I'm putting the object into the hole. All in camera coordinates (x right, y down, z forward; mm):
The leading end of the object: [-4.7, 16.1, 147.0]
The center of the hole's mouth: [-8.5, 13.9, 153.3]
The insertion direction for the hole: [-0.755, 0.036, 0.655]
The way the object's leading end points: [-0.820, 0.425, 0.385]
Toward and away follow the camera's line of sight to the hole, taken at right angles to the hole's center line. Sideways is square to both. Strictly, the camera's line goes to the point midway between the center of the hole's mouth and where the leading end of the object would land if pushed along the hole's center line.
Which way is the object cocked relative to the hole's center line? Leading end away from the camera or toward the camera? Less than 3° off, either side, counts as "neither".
Toward
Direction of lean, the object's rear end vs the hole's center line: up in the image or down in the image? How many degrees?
25° up
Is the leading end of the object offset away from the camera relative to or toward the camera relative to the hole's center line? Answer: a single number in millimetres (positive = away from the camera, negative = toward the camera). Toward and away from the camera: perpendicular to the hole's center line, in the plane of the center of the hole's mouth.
-2.0
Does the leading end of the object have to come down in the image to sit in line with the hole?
No
